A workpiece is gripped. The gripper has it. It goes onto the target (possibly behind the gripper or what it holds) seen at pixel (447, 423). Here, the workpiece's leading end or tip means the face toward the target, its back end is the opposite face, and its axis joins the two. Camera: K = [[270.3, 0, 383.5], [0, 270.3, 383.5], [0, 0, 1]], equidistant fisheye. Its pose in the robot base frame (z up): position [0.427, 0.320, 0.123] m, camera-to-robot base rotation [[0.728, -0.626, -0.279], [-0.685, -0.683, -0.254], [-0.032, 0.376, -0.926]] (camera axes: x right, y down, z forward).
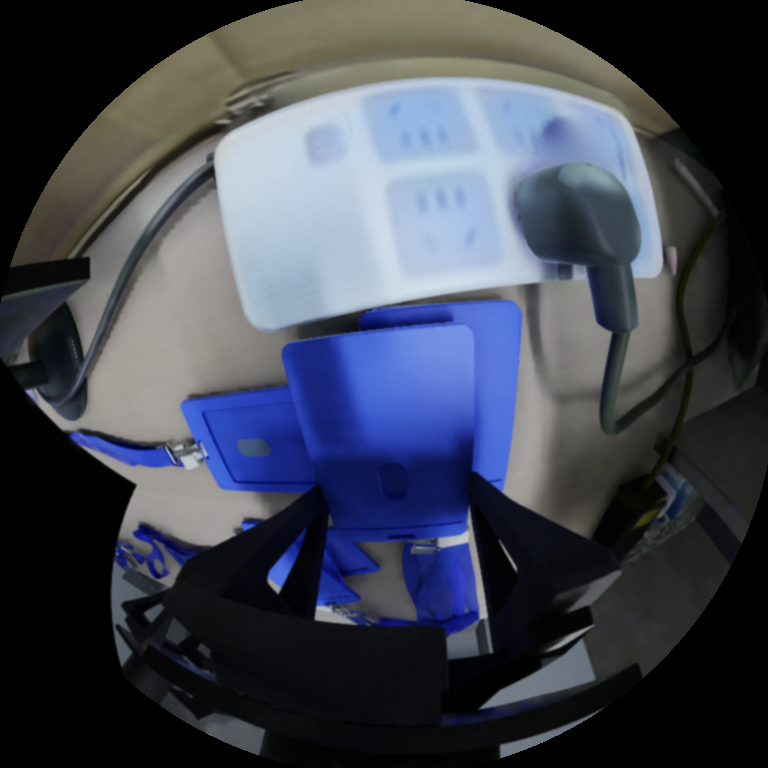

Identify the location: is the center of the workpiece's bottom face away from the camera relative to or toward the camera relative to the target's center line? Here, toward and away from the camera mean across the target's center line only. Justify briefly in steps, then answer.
Leading end at [391, 458], target at [447, 423]
Gap along the axis ≈ 16.9 mm
Pushed straight on, it lands at [391, 437]
Its miss has a component of 4.5 px away from the camera
Scale that way ≈ 1.77 px/mm
Offset = 4.5 / 1.77 = 2.5 mm
So: away
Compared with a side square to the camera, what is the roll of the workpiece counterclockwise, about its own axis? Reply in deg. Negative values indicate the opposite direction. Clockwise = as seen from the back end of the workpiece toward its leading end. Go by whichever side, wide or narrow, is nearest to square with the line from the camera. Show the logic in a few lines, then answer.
Across its leading end, its midline runs from [315, 462] to [471, 450]
Square to the camera, that would run from [313, 454] to [470, 459]
So it's rolled about 8° counterclockwise
So: 8
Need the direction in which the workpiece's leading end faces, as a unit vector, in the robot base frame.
[0.00, -0.02, -1.00]
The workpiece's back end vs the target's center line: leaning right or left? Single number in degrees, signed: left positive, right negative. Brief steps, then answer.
Leading end at [391, 458]
10 mm back along its center line: [390, 473]
If it were straight, that would be at [391, 474]
The difference has a component of 0.3 px left
At about 2.5 px/mm, that's 0.3 / 2.5 = 0.1 mm
Its back end leans asin(0.1 / 10) = 1° that way, so its leading end points right
So: 1
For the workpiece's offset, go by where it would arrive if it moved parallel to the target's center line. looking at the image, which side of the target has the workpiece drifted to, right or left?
left
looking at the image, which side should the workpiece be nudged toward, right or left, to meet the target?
right
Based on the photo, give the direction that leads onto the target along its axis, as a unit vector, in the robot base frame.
[0.00, 0.00, -1.00]
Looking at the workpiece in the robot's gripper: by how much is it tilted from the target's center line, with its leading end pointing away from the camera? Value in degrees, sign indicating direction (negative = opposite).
1
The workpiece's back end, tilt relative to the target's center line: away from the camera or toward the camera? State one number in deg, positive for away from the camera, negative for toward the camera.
-1
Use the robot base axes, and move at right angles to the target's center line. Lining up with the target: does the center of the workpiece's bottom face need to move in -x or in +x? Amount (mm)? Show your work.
Move right ≈ 27.4 mm, along [0.85, -0.53, 0.00]
Move away from the camera ≈ -2.6 mm, along [-0.53, -0.85, 0.00]
x: 27.4 × 0.85 + -2.6 × -0.53 = 24.7 mm
So: +x, 24.7 mm
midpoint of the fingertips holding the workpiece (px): [395, 490]
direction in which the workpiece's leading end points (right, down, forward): [0.05, -0.37, 0.93]
